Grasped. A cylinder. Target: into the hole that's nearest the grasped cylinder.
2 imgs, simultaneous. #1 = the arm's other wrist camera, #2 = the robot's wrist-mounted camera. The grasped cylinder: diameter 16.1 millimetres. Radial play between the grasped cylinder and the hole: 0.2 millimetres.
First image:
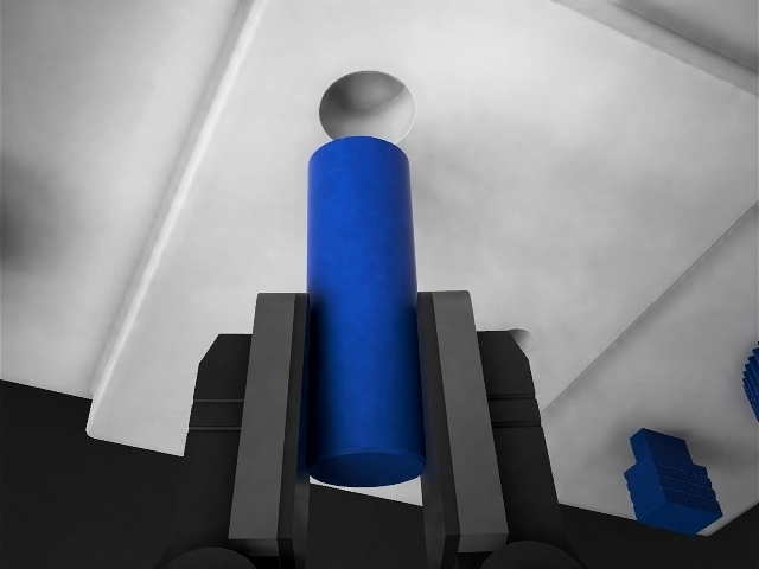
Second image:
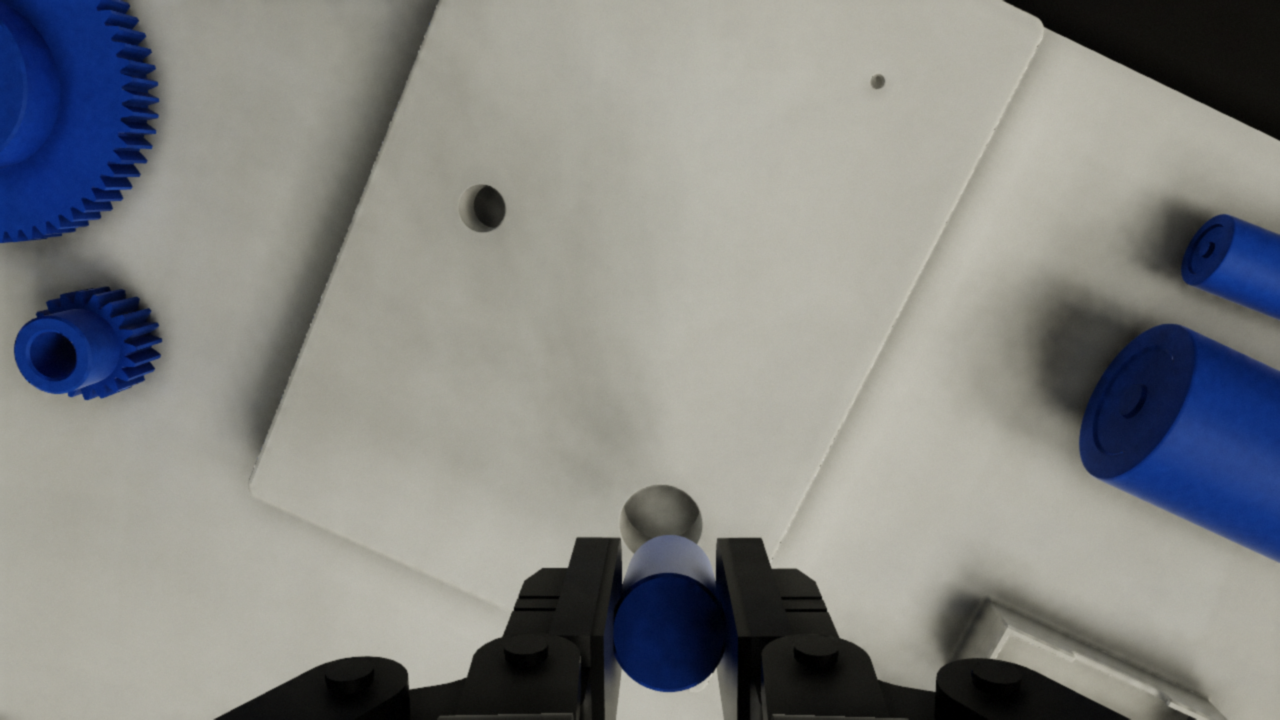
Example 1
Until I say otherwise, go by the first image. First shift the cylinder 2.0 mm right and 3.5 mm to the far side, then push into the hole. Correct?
No. Tilt the cylinder's rear end 14° to the near side, pivoting on its leading end. Then make that move, and slide it straight in.
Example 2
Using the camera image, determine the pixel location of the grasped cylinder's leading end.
(358, 166)
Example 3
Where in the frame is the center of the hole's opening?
(367, 113)
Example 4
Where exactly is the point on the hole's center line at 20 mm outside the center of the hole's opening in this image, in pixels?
(372, 185)
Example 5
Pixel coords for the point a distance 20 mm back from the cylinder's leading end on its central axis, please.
(361, 275)
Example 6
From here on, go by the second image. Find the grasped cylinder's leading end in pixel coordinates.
(670, 578)
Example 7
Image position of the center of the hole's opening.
(660, 524)
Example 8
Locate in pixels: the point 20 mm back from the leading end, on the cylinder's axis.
(669, 596)
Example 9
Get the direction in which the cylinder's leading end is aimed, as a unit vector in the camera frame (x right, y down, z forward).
[0.03, 0.07, 1.00]
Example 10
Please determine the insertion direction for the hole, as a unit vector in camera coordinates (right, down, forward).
[0.04, -0.18, 0.98]
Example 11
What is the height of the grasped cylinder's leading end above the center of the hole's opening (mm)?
19.4
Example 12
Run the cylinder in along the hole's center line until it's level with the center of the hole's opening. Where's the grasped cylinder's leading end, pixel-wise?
(671, 540)
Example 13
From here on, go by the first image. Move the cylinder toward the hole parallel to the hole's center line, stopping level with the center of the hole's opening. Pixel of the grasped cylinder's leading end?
(354, 96)
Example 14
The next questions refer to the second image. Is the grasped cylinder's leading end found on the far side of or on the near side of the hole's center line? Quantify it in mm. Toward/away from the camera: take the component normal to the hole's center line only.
3.3 mm to the far side
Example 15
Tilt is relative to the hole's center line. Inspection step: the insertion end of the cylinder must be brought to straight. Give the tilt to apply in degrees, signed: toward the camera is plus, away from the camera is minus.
15°
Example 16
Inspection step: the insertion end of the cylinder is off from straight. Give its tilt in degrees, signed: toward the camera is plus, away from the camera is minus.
-15°
